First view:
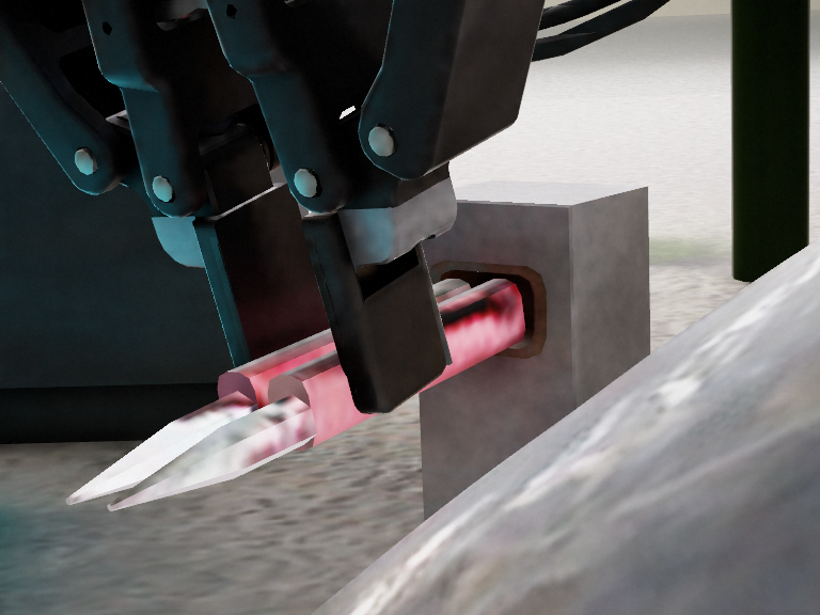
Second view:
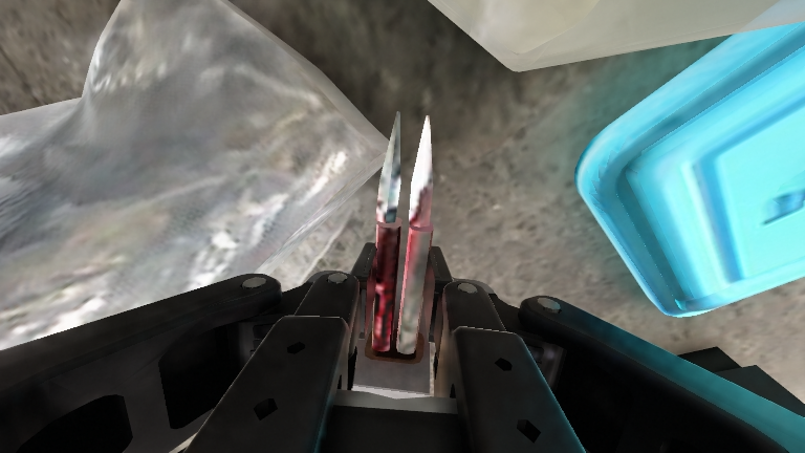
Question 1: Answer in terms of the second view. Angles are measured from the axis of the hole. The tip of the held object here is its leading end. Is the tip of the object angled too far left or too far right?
Too far left

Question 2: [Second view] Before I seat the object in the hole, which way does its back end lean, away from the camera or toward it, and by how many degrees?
Away from the camera, by 6 degrees.

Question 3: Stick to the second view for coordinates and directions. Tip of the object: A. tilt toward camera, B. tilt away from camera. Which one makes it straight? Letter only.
B

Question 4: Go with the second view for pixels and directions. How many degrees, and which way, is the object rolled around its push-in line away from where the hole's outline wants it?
5° counterclockwise.

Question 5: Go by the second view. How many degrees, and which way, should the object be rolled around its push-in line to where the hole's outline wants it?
5° clockwise.
